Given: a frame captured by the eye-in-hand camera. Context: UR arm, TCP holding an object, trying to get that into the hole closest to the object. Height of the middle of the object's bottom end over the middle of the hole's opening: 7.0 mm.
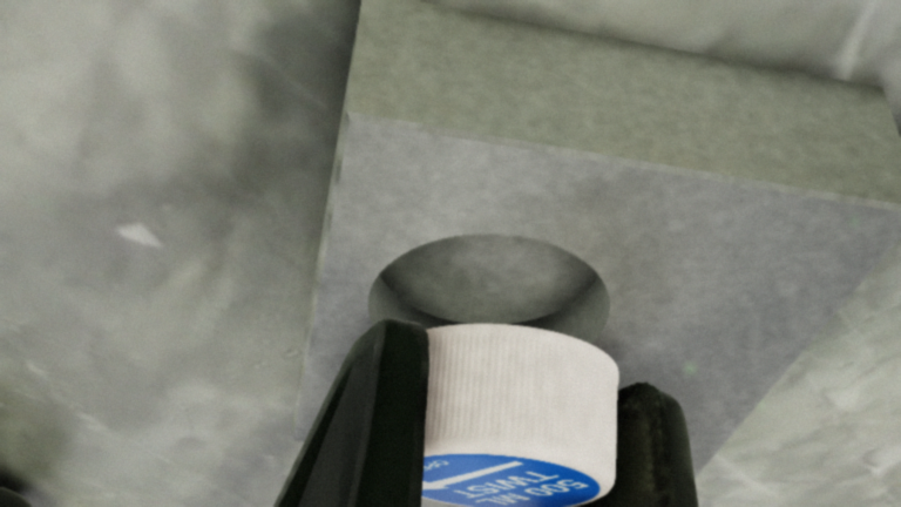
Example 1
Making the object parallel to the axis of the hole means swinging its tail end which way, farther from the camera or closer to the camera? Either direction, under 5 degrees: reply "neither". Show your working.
Leading end at [500, 368]
10 mm back along its center line: [495, 445]
If it were straight, that would be at [500, 438]
The difference has a component of 8.6 px farther from the camera
At about 4.01 px/mm, that's 8.6 / 4.01 = 2.1 mm
Its tail end leans asin(2.1 / 10) = 12° that way, so its leading end points closer to the camera
Final answer: Closer
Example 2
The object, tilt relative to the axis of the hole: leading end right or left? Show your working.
Leading end at [500, 368]
10 mm back along its center line: [495, 445]
If it were straight, that would be at [500, 438]
The difference has a component of 4.8 px left
At about 8.18 px/mm, that's 4.8 / 8.18 = 0.6 mm
Its tail end leans asin(0.6 / 10) = 3° that way, so its leading end points right
Final answer: Right
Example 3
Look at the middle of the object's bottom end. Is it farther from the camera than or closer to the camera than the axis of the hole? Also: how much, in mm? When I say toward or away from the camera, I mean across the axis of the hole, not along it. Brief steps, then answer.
Leading end at [500, 368], hole at [488, 311]
Gap along the axis ≈ 7.0 mm
Pushed straight in, it lands at [500, 323]
Its miss has a component of 12.4 px farther from the camera
Scale that way ≈ 4.46 px/mm
Offset = 12.4 / 4.46 = 2.8 mm
Final answer: Farther, 2.8 mm
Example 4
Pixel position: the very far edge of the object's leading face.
[501, 406]
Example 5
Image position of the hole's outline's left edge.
[368, 311]
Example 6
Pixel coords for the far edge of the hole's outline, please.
[488, 376]
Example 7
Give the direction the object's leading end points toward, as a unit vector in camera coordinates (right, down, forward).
[0.08, -0.89, 0.45]
